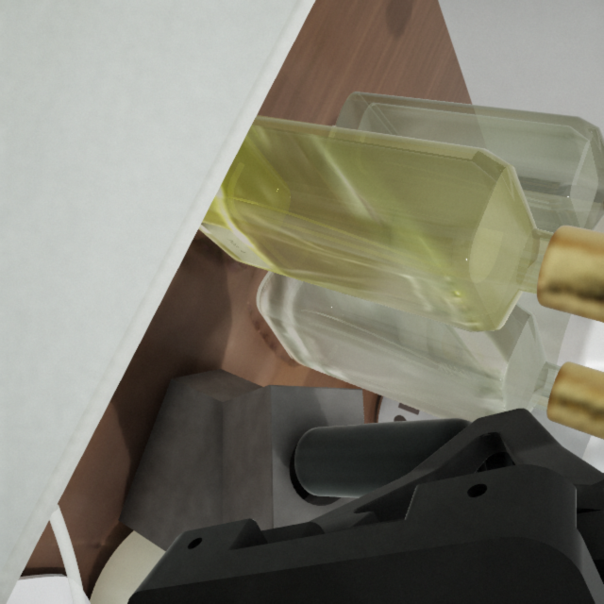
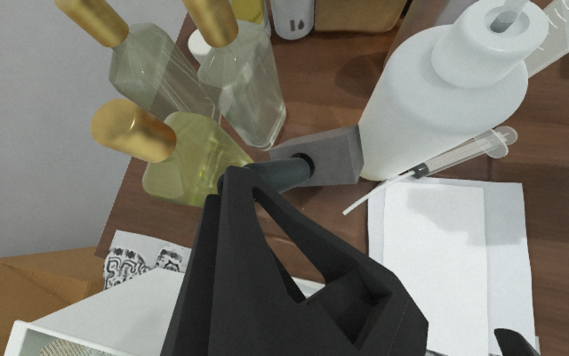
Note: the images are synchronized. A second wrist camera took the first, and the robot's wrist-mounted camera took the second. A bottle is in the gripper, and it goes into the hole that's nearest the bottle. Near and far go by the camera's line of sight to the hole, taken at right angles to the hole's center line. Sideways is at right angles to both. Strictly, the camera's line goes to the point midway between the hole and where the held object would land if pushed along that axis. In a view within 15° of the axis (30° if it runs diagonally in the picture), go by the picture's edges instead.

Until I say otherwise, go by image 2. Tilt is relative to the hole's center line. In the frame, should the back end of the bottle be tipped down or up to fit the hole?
down
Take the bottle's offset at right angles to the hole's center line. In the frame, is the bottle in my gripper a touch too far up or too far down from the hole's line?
down
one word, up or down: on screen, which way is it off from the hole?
down
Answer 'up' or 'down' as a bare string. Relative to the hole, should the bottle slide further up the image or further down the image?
up
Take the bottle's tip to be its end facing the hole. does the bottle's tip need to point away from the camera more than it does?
no
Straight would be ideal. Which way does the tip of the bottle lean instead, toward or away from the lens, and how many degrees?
Away from the lens, 9°
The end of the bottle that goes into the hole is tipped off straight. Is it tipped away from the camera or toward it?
away
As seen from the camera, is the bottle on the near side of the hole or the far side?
far
